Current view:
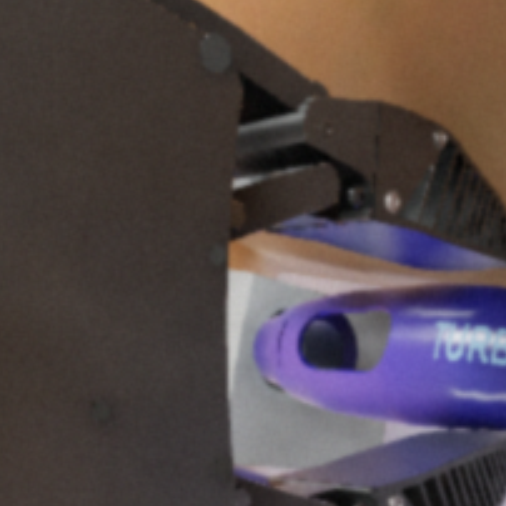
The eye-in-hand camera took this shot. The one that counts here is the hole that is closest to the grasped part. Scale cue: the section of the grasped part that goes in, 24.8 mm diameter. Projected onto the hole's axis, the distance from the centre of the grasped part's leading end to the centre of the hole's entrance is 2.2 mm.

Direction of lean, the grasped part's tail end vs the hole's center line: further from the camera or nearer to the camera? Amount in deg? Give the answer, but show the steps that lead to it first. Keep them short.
If it were straight, the grasped part would be seen about 33° from end-on
It's seen about 27° from end-on
Its tail end leans 33 - 27 = 6° nearer to the camera, so its leading end points further from the camera
Answer: nearer, 6 degrees

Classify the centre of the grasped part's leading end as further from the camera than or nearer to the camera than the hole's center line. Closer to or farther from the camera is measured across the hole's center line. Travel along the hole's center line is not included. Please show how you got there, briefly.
Leading end at x=281, y=350, hole at x=290, y=350
Gap along the axis ≈ 2.2 mm
Pushed straight in, it lands at x=278, y=349
Its miss has a component of 12.3 px nearer to the camera
Scale that way ≈ 2.21 px/mm
Offset = 12.3 / 2.21 = 5.6 mm
Answer: nearer

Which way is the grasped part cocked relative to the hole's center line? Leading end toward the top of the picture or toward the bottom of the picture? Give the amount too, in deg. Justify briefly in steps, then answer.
Leading end at x=281, y=350
50 mm back along its center line: x=352, y=353
If it were straight, that would be at x=362, y=371
The difference has a component of 15.2 px toward the top of the picture
At about 3.25 px/mm, that's 15.2 / 3.25 = 4.7 mm
Its tail end leans asin(4.7 / 50) = 5° that way, so its leading end points toward the bottom of the picture
Answer: down, 5 degrees

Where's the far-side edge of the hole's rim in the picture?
x=322, y=358

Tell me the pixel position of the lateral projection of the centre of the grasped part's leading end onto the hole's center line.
x=293, y=351

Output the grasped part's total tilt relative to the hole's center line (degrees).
8 degrees
